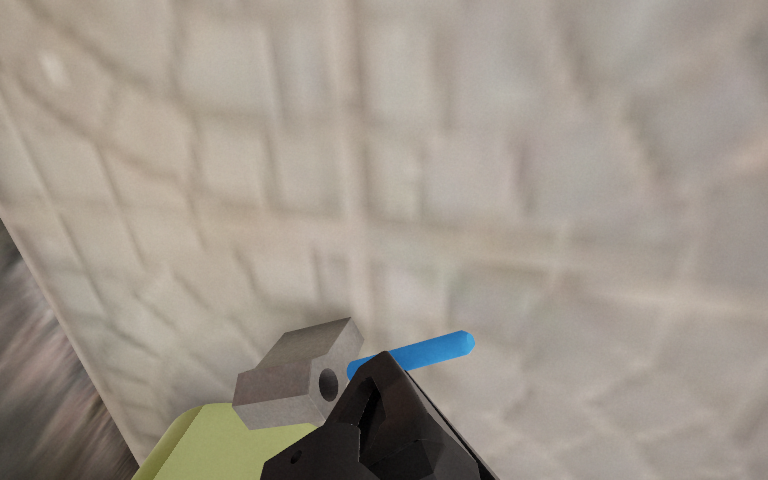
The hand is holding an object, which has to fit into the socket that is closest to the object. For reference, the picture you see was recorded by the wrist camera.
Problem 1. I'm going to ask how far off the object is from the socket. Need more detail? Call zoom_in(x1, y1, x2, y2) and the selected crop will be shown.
zoom_in(260, 280, 430, 450)
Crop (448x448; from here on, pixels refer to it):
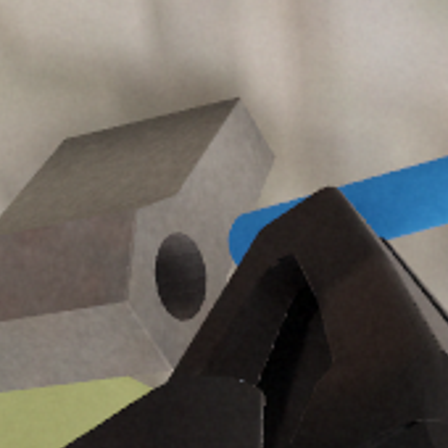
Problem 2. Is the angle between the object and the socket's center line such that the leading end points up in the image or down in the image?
down
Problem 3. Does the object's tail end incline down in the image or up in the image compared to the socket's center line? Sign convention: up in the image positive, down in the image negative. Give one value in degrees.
4
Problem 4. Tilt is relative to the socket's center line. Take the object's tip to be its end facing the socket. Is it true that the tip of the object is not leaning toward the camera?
Yes
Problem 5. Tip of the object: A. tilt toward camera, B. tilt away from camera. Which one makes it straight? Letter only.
A
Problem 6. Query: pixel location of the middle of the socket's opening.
(181, 276)
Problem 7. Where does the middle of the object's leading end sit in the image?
(246, 245)
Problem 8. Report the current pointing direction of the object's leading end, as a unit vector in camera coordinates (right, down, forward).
[-0.75, 0.35, 0.56]
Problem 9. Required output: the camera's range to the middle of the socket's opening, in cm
21.1 cm
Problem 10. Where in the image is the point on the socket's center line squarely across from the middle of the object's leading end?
(250, 264)
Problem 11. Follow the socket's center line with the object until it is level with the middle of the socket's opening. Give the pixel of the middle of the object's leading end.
(178, 257)
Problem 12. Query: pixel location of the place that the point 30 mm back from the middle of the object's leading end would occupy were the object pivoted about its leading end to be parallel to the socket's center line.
(418, 215)
